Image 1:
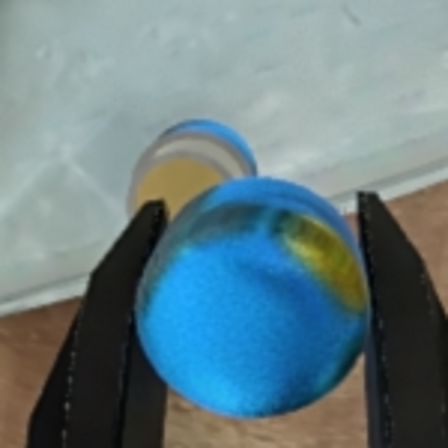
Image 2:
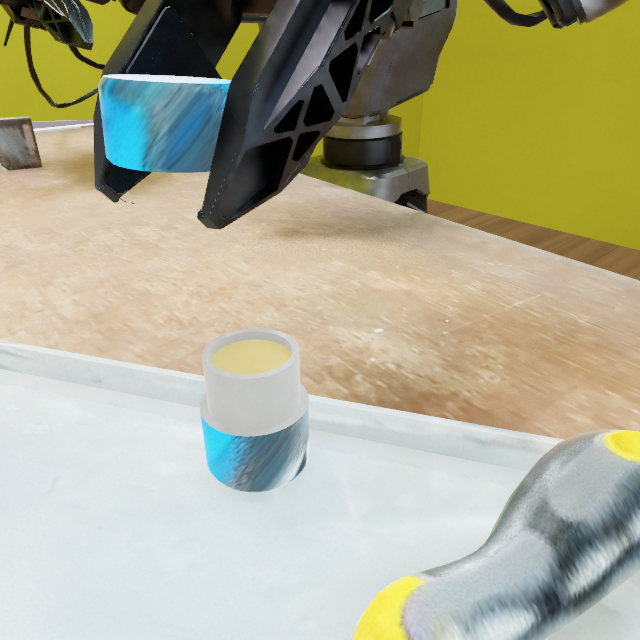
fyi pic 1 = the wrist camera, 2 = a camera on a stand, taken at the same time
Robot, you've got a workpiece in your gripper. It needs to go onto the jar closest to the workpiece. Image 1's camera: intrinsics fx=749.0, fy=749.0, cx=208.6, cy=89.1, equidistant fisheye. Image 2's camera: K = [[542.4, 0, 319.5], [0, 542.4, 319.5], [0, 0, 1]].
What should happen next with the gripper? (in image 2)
Tilt the workpiece's rear end 4 degrees left, pivoting on its leading end. Move the workpiece 1.39 cm right and 1.23 cm towards the camera. Then guide it straight on.
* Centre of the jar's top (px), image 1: (183, 208)
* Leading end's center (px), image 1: (259, 274)
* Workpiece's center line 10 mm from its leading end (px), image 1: (255, 300)
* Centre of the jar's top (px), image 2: (250, 351)
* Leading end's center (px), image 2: (177, 160)
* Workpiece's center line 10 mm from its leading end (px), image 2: (175, 117)
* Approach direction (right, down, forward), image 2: [0.01, 0.88, 0.47]
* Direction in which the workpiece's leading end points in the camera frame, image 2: [-0.05, 0.90, 0.44]
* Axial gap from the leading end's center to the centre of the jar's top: 5.05 cm
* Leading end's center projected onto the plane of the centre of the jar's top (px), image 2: (199, 335)
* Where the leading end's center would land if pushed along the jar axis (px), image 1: (265, 201)
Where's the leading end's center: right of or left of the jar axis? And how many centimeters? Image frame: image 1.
1.85 cm right
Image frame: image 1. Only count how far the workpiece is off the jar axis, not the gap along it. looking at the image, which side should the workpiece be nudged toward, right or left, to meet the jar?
left
